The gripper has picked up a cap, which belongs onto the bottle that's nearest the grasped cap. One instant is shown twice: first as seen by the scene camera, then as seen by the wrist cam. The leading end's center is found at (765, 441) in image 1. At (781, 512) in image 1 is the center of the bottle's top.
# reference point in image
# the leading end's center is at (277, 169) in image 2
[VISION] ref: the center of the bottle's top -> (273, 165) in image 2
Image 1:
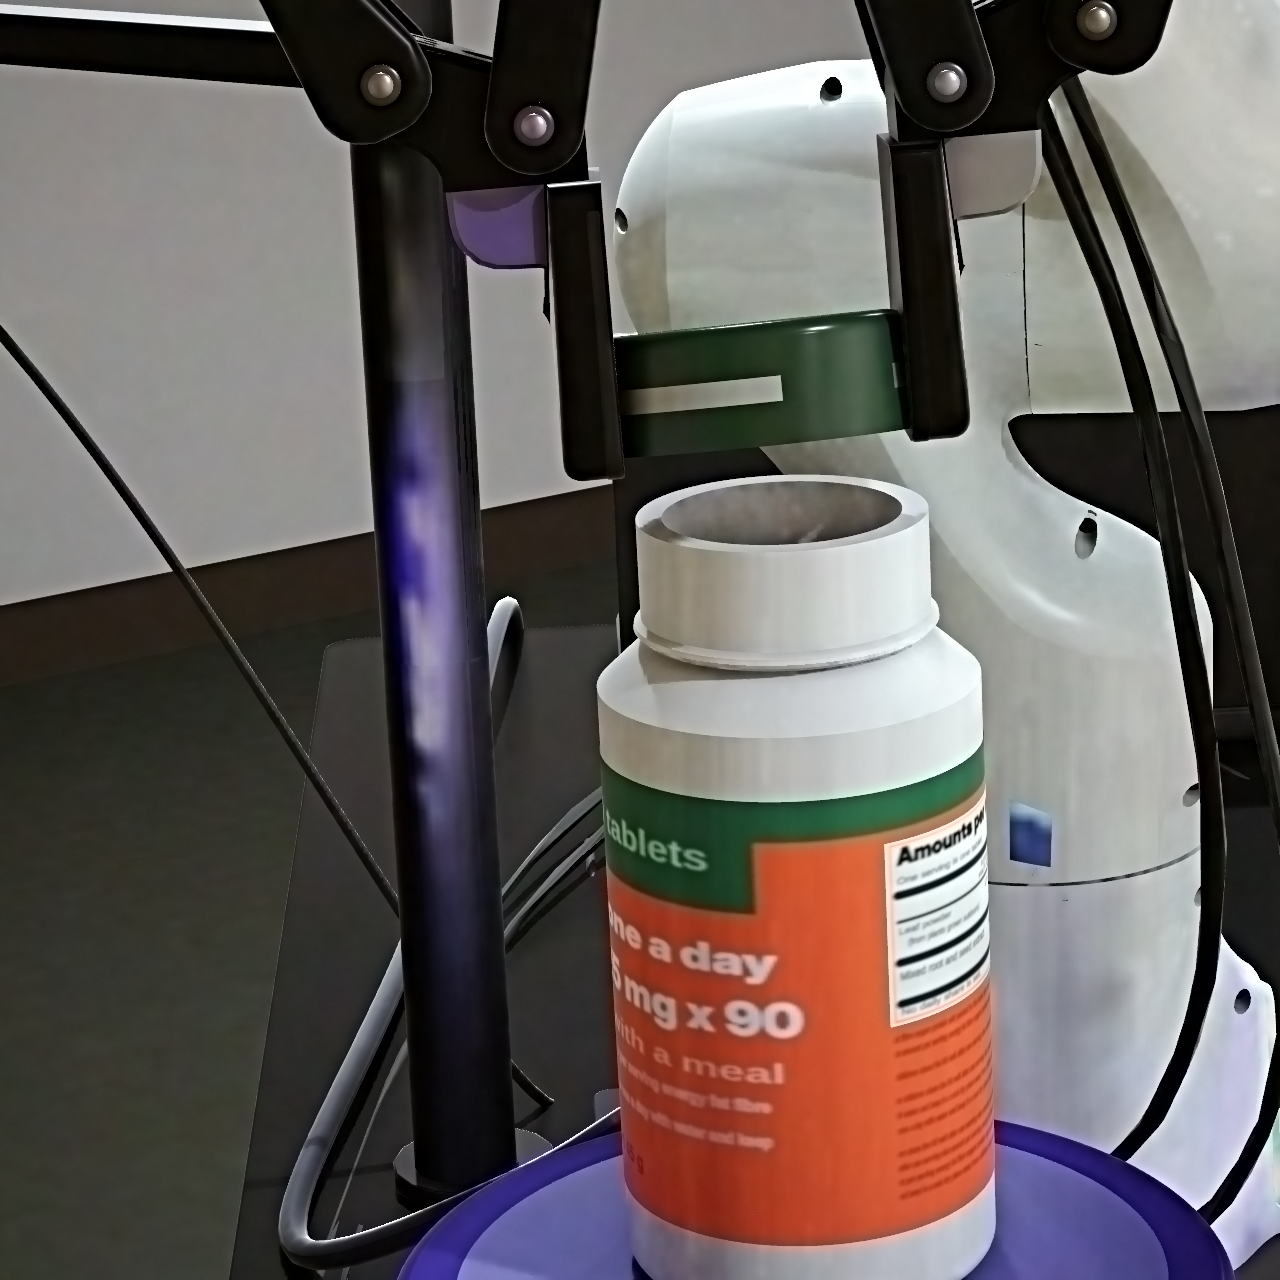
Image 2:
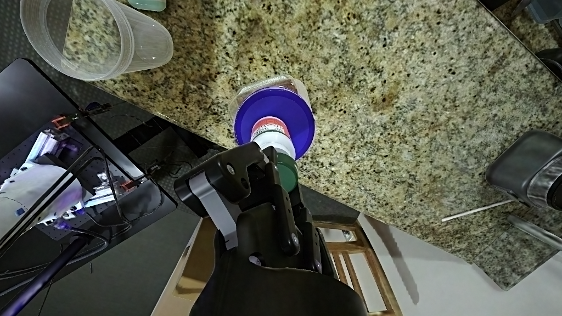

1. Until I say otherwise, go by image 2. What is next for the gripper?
Swing the cap's tail end 10 degrees to the right and 8 degrees nearer to the camera, pivoting on its leading end. Move the cap 3.8 mm to the left. Then push it straight on.
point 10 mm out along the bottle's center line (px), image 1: (778, 436)
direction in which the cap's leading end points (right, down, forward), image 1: [0.10, 0.99, 0.08]
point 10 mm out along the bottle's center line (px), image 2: (273, 170)
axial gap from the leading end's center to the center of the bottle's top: 10.3 mm
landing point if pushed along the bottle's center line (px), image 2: (277, 165)
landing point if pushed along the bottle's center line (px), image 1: (769, 519)
